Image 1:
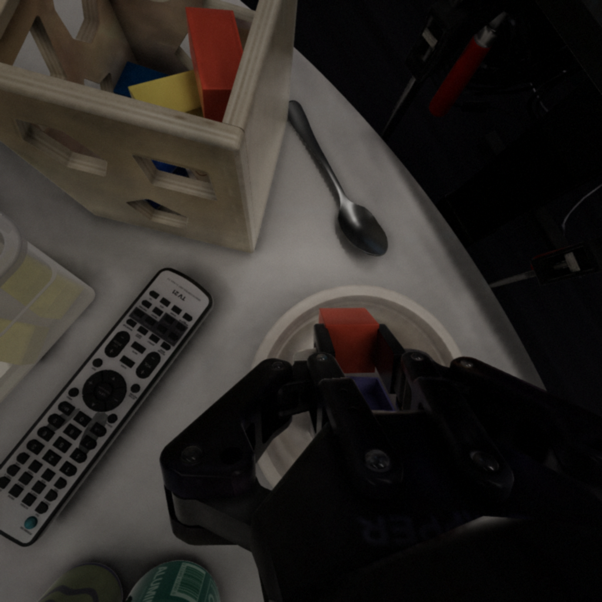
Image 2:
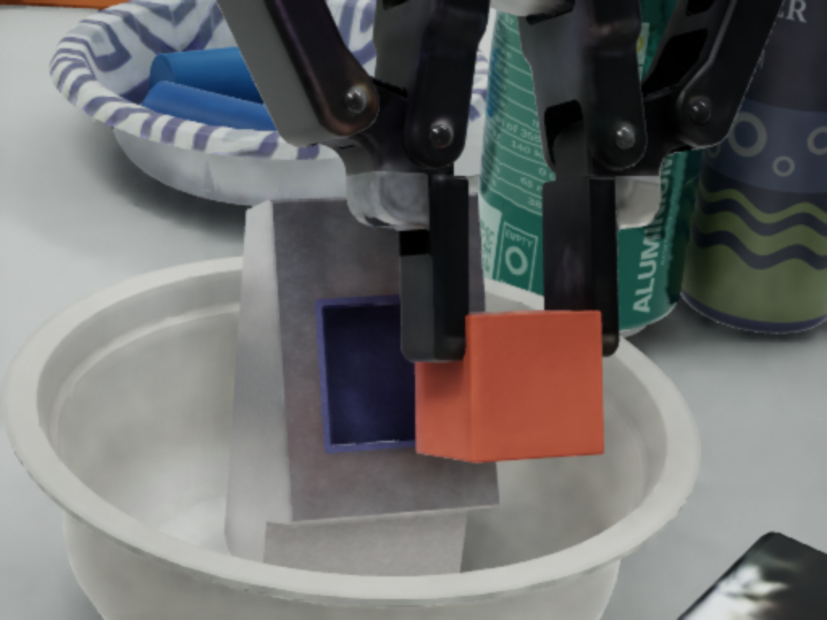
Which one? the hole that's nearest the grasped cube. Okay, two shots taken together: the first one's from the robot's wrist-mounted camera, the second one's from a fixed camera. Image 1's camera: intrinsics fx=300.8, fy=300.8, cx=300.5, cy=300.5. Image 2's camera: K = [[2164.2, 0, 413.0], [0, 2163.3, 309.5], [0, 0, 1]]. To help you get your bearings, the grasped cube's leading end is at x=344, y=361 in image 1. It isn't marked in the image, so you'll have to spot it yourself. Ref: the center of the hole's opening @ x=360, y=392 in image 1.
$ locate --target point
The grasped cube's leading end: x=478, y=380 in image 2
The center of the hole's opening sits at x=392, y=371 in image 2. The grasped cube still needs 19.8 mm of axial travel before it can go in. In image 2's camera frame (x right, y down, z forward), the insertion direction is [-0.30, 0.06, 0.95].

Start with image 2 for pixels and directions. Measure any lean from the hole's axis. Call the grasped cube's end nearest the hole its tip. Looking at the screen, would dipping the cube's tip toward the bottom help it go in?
Yes
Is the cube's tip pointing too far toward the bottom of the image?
No
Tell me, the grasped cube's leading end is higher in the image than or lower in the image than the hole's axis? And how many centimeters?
Lower, 0.40 cm
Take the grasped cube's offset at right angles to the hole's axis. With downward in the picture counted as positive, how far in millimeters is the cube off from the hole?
+4.0 mm
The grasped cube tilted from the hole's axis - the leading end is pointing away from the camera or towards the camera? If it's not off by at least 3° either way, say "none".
Towards
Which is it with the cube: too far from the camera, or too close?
Too far from the camera, 12.6 mm.
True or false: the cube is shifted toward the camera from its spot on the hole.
False
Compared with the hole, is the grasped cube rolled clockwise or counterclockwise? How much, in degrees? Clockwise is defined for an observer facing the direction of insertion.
Clockwise, 1°
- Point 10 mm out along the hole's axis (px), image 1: x=363, y=379
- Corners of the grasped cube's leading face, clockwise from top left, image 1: x=317, y=351, x=361, y=350, x=375, y=372, x=323, y=374
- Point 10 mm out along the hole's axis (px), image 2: x=406, y=369
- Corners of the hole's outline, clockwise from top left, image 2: x=321, y=305, x=452, y=298, x=462, y=436, x=330, y=446
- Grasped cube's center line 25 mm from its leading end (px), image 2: x=529, y=388
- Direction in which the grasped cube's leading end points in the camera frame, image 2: [-0.38, -0.03, 0.92]
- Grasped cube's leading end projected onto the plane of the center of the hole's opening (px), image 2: x=448, y=383
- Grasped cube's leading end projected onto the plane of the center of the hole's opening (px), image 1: x=339, y=388
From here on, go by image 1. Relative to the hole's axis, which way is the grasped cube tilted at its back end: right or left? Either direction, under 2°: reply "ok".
Left
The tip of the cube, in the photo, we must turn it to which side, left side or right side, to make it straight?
left
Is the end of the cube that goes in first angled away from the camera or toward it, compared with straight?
toward
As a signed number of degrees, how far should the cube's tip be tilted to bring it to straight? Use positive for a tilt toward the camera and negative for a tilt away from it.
-4°
